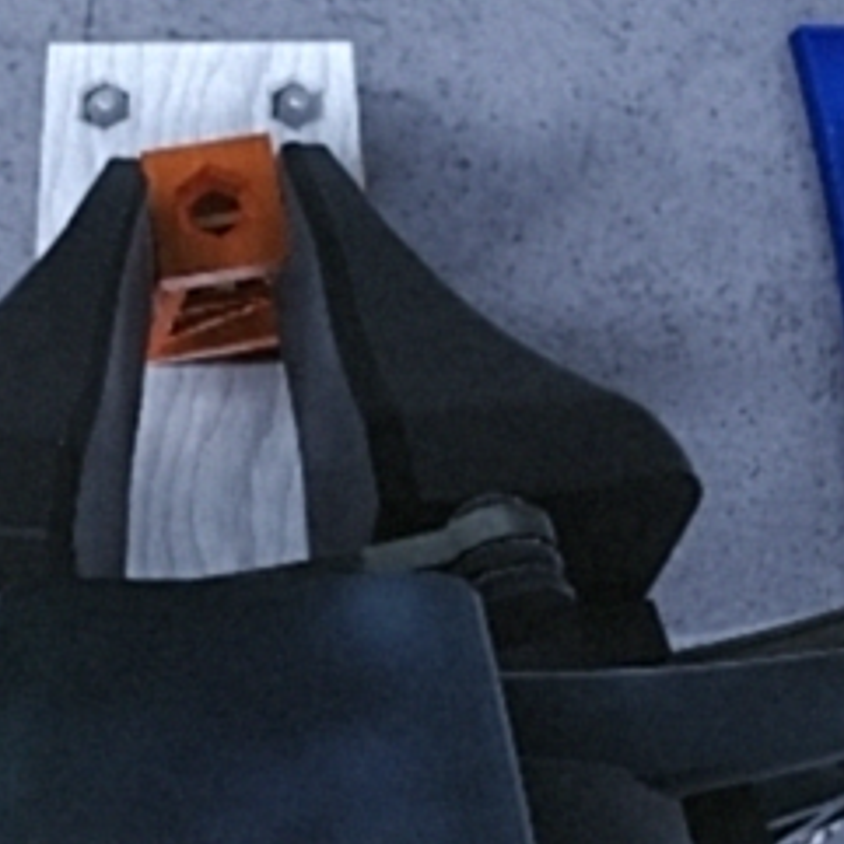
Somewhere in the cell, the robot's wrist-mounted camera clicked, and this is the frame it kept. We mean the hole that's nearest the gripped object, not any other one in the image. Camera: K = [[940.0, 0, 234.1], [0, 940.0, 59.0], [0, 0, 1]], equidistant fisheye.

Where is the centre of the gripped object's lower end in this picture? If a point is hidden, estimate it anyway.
(213,265)

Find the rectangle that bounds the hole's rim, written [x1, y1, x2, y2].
[104, 177, 299, 362]

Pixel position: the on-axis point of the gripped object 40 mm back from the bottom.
(215,205)

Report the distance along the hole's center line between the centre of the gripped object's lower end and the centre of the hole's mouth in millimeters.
Unclear from nearly end-on: roughly 0 to 12 mm. A side view would settle it.

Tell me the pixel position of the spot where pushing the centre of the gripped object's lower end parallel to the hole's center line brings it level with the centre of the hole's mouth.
(213,266)

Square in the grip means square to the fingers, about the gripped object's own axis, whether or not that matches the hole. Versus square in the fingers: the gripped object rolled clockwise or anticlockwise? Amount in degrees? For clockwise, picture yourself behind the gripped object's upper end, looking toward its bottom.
anticlockwise, 9°

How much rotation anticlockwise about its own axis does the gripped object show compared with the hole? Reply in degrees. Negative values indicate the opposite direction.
9

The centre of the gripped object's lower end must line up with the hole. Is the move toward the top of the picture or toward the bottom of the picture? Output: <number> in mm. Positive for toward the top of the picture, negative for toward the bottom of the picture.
0

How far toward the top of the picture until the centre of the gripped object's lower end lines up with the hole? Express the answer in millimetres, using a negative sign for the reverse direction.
0

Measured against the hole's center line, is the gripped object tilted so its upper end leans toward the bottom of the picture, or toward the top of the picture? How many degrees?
down, 1°
